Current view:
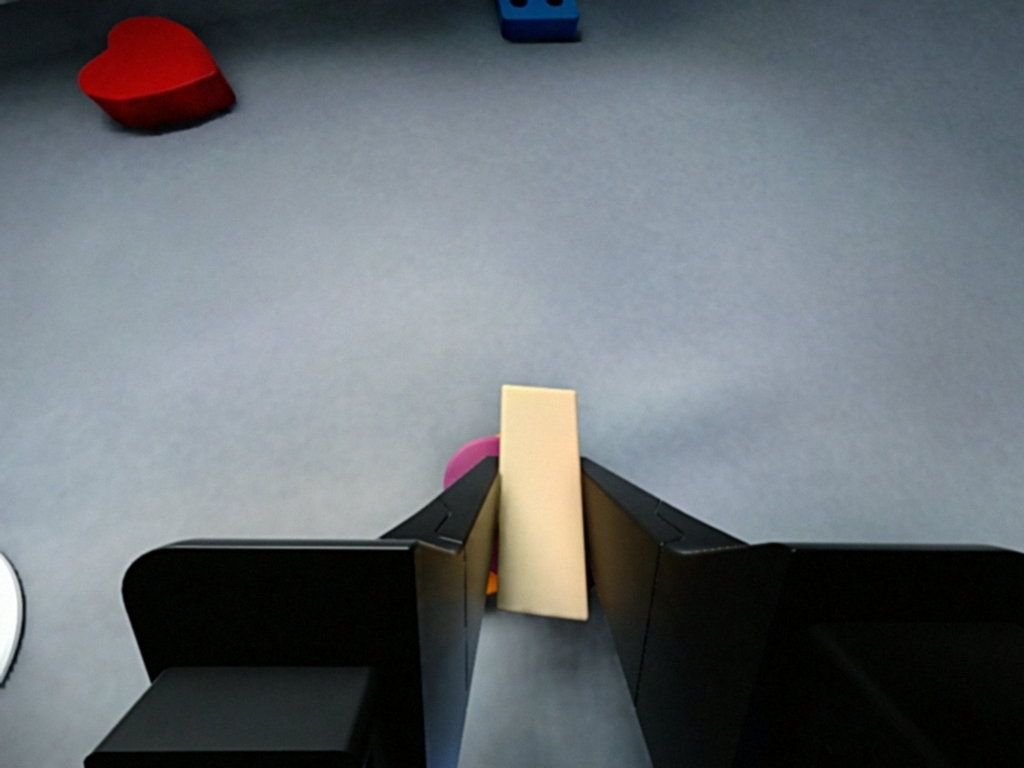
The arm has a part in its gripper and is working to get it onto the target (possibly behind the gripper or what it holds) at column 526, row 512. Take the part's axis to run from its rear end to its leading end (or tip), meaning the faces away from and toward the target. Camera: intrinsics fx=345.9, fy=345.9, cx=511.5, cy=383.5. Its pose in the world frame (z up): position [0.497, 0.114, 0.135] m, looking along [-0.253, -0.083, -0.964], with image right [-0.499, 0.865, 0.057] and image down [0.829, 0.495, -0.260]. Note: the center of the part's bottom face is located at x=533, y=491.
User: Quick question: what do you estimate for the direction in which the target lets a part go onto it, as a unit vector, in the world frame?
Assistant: [0.00, 0.00, -1.00]
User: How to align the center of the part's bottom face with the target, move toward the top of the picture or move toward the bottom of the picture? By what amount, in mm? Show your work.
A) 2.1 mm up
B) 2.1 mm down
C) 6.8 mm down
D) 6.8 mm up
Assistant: Leading end at x=533, y=491, target at x=526, y=512
Gap along the axis ≈ 1.3 mm
Pushed straight on, it lands at x=533, y=491
Its miss has a component of 21.8 px toward the top of the picture
Scale that way ≈ 3.21 px/mm
Offset = 21.8 / 3.21 = 6.8 mm
Final answer: C
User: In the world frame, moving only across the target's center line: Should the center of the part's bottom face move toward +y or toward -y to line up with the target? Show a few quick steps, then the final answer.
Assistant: Move to the right ≈ -2.3 mm, along [-0.50, 0.87, 0.00]
Move toward the bottom of the picture ≈ 6.8 mm, along [0.87, 0.50, 0.00]
y: -2.3 × 0.87 + 6.8 × 0.5 = 1.4 mm
Final answer: +y
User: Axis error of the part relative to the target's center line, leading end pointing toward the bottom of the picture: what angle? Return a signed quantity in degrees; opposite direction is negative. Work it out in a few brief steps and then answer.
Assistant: Leading end at x=533, y=491
20 mm back along its center line: x=541, y=492
If it were straight, that would be at x=542, y=493
The difference has a component of 1.1 px toward the top of the picture
At about 3.85 px/mm, that's 1.1 / 3.85 = 0.3 mm
Its rear end leans asin(0.3 / 20) = 1° that way, so its leading end points toward the bottom of the picture
Final answer: 1
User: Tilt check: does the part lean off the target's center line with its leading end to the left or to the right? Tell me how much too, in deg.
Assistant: right, 1°
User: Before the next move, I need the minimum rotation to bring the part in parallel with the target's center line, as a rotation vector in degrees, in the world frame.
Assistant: [-1, 0, 0]
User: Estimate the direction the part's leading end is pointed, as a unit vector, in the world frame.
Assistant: [0.00, 0.02, -1.00]
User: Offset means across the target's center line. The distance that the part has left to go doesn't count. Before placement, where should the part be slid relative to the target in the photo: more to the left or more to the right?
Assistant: It should be slid more to the left.
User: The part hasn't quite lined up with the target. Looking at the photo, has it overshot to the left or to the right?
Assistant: It has overshot to the right.
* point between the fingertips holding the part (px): x=529, y=472
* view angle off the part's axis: 6°
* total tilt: 1°
